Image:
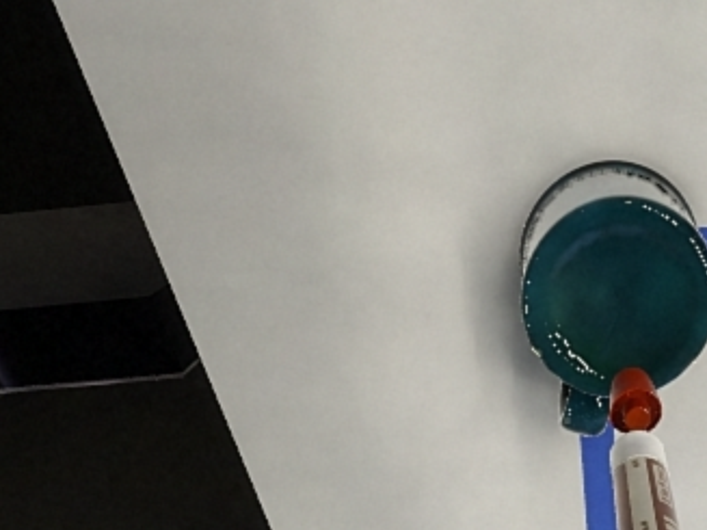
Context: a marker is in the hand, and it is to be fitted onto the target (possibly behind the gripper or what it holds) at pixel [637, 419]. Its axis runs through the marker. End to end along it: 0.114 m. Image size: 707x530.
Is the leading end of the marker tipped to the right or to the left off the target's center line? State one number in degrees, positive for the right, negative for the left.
1

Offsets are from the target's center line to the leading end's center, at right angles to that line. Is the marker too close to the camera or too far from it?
Too far

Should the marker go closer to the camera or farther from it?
Closer

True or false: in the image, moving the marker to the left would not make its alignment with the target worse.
False

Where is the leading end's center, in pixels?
(636,454)

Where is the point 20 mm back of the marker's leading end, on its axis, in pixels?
(641,486)

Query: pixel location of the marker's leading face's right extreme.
(663,448)

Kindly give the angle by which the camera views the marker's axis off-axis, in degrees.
29

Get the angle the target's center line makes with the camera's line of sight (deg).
27

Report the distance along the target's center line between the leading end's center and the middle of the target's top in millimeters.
16.4 mm

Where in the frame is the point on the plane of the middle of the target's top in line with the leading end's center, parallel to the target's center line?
(632,431)

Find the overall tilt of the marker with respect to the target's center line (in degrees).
1
